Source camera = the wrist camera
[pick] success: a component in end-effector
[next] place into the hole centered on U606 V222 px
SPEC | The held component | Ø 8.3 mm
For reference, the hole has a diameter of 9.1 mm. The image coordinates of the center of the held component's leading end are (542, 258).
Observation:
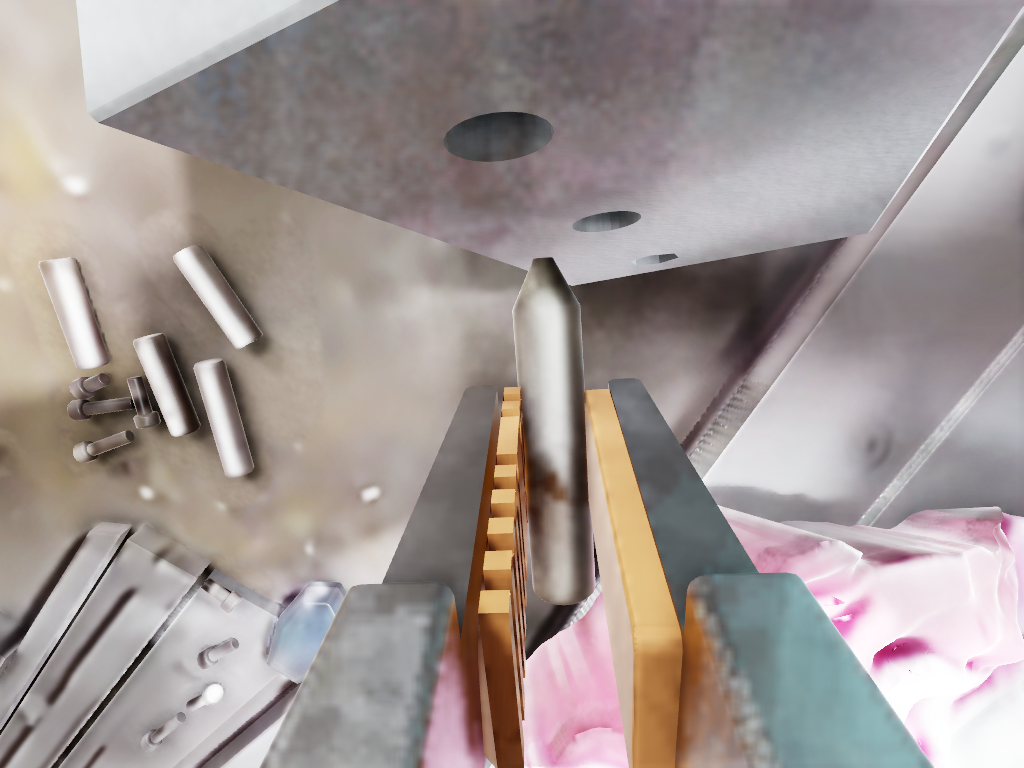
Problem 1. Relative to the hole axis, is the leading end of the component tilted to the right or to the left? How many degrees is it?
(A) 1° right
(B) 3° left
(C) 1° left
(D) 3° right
D
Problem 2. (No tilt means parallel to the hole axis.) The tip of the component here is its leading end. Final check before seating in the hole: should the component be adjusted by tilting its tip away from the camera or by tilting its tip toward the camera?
It should be adjusted by tilting its tip 9° away from the camera.
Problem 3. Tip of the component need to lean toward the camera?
No
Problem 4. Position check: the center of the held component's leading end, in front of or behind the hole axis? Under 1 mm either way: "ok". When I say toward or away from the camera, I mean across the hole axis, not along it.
in front
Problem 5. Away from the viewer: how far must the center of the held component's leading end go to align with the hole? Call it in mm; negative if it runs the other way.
7.7
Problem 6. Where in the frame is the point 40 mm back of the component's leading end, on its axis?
(562, 564)
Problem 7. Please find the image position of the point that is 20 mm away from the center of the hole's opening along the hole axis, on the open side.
(621, 371)
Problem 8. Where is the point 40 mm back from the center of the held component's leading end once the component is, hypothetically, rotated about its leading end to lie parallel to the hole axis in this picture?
(575, 584)
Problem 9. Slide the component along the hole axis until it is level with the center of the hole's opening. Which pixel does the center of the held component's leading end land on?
(538, 214)
